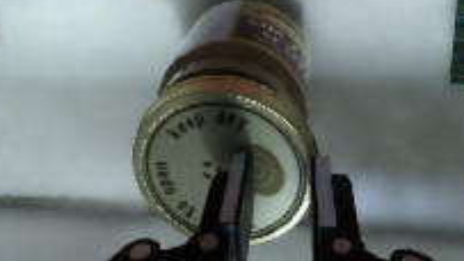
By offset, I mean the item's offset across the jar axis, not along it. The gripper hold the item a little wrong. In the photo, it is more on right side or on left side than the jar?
Right side

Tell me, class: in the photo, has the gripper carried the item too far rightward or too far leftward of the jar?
It has carried it too far rightward.

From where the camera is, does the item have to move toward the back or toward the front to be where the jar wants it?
back
